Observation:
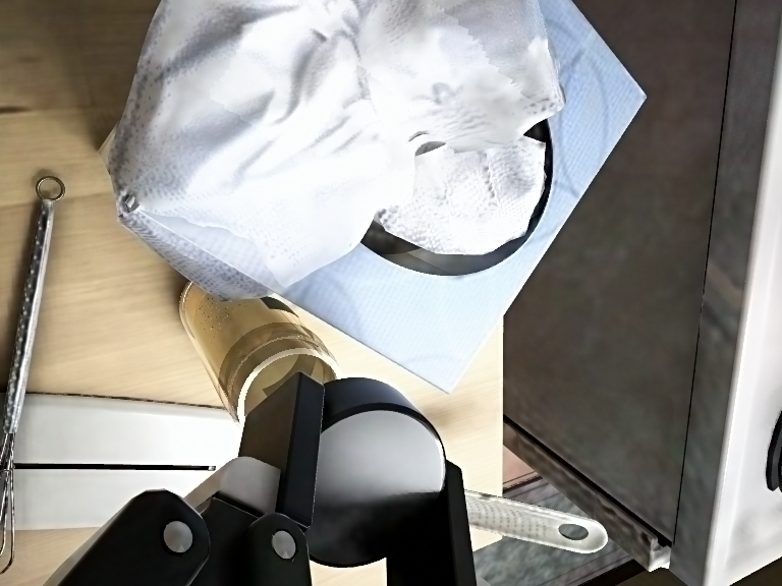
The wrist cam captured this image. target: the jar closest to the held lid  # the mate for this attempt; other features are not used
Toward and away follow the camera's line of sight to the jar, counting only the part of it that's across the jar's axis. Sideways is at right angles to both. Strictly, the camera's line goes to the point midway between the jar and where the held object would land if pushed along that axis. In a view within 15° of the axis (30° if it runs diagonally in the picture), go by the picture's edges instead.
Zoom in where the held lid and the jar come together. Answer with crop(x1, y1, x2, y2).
crop(120, 196, 510, 586)
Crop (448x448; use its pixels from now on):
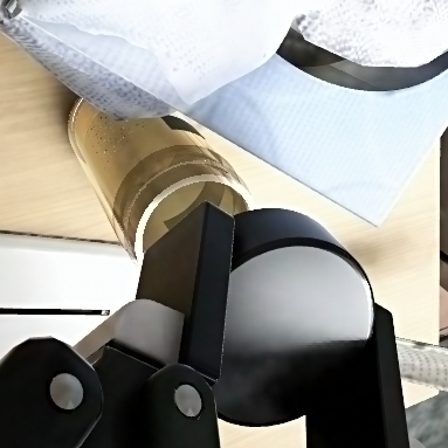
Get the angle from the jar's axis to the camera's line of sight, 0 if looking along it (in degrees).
32
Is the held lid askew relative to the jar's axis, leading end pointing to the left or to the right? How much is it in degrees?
1 degree right
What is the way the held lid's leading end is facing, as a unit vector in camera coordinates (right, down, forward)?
[-0.39, -0.24, 0.89]
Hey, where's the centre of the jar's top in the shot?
(199, 234)
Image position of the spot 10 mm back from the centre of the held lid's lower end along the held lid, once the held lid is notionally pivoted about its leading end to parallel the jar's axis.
(276, 323)
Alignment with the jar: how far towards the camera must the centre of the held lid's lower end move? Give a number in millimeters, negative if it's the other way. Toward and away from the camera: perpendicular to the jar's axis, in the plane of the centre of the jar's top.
-10.9
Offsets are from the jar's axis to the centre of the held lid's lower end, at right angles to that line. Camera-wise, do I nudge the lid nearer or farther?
farther
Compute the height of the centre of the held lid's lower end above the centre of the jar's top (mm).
52.3
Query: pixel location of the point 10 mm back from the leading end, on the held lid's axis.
(273, 321)
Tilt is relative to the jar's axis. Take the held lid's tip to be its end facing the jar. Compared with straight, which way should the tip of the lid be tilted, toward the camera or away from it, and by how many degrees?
Toward the camera, 4°
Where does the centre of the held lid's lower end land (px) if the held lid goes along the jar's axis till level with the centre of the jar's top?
(186, 202)
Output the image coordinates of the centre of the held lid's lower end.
(257, 298)
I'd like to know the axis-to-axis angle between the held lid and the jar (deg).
5
